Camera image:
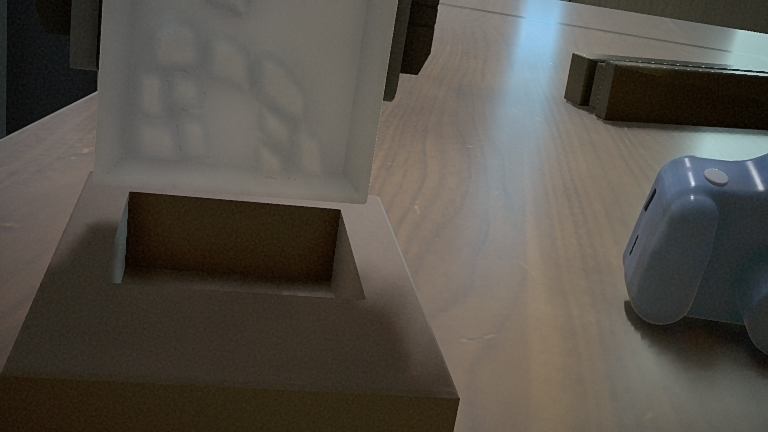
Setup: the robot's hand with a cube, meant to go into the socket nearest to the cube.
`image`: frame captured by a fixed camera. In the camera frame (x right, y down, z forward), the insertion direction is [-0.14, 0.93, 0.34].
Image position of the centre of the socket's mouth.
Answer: (237, 240)
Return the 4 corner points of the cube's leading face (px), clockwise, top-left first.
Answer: (109, 112), (328, 133), (367, 205), (92, 184)
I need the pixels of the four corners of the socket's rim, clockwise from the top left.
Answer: (129, 191), (340, 209), (366, 300), (101, 282)
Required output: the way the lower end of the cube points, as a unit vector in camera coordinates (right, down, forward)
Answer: [-0.15, 0.93, 0.33]
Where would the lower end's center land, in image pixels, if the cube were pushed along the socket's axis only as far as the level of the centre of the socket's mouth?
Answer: (219, 247)
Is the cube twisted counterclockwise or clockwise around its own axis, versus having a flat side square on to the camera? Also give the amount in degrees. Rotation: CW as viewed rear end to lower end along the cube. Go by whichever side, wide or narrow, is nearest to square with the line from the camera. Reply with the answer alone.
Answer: counterclockwise, 5 degrees
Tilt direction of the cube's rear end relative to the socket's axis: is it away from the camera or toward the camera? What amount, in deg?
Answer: away, 1 degree
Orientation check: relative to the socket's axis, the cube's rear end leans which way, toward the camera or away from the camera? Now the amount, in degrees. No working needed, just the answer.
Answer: away, 1 degree
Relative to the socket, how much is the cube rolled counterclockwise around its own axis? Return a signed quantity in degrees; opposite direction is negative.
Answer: 3
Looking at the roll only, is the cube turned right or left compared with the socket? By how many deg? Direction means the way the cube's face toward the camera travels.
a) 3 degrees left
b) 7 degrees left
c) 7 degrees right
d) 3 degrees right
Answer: d
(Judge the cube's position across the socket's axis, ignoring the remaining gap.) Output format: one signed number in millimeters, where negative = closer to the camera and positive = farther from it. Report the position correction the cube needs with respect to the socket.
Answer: 5.1
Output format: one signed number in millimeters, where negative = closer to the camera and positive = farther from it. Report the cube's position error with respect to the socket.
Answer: -5.1
